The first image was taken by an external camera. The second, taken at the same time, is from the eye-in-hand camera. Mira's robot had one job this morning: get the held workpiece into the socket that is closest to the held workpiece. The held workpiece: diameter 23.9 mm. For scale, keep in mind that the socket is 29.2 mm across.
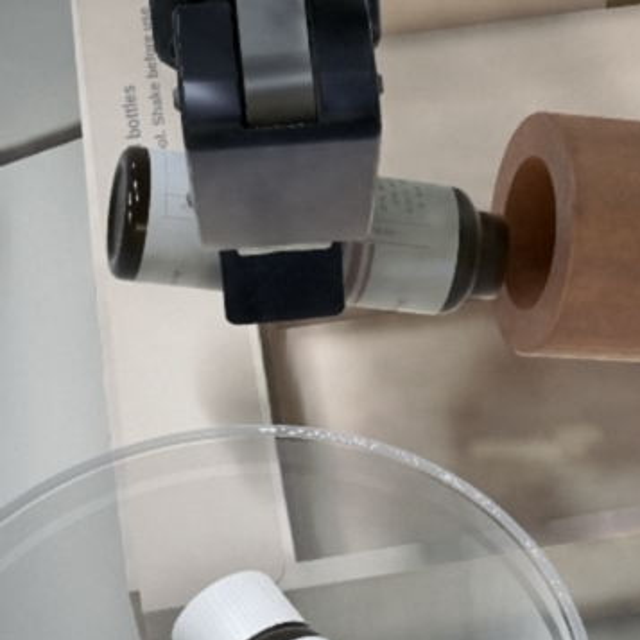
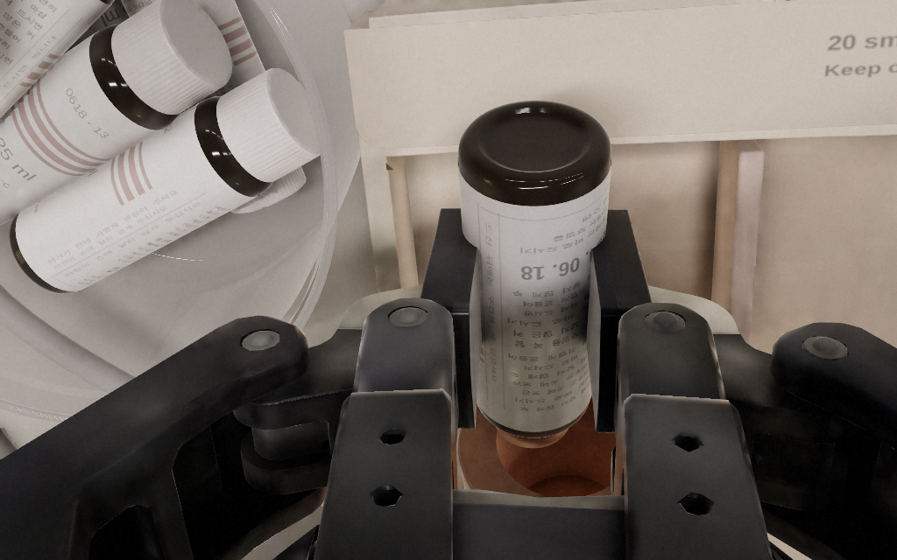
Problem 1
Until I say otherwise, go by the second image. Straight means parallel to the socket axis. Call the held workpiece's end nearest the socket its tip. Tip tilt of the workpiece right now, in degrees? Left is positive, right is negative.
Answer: +3°

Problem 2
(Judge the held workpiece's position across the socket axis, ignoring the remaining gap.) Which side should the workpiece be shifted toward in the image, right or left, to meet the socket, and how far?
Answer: Right, 6.5 mm

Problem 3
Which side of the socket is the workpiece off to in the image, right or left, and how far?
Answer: Left, 6.5 mm

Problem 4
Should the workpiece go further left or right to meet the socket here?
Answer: right
